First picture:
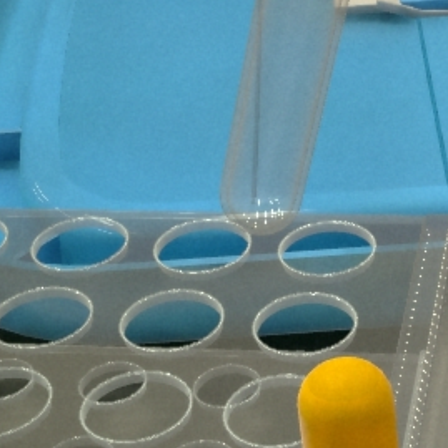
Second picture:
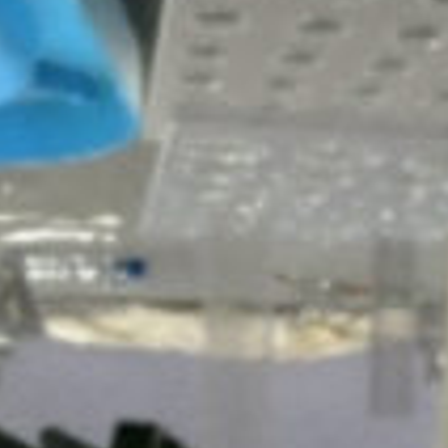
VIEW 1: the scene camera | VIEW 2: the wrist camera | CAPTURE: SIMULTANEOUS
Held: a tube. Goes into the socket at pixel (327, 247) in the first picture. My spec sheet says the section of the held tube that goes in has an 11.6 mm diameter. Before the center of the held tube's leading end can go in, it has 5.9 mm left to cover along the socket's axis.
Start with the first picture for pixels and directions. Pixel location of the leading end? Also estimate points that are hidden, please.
(254, 227)

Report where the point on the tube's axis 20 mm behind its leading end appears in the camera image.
(279, 109)

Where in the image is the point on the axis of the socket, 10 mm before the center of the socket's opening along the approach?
(320, 189)

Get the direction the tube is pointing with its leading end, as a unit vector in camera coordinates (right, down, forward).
[-0.25, 0.77, 0.59]

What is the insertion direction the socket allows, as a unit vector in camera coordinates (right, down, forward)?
[0.04, 0.79, 0.61]

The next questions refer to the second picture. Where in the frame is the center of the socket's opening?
(225, 150)

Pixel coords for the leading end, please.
(240, 198)

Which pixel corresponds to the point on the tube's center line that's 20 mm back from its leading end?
(238, 309)

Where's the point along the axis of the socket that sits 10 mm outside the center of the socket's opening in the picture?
(222, 212)

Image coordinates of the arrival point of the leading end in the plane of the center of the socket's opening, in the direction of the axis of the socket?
(241, 163)

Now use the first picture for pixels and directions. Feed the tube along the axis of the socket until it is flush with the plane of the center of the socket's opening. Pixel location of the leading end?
(259, 261)

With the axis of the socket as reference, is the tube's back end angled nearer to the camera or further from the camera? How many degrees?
nearer, 3°

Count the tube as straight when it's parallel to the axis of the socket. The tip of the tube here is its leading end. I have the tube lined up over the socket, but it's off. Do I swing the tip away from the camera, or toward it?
Toward the camera.

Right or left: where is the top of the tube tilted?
right

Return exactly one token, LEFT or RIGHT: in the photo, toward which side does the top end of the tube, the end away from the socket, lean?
RIGHT

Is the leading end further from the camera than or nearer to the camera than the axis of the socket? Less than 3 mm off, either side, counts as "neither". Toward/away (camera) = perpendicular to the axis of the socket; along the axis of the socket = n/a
neither

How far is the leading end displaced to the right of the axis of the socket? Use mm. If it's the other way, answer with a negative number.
-10.2

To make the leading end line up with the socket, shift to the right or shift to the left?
right

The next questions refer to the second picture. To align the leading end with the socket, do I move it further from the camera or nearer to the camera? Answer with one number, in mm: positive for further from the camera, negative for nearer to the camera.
-9.9

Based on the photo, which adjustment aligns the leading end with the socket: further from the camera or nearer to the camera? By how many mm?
nearer, 9.9 mm
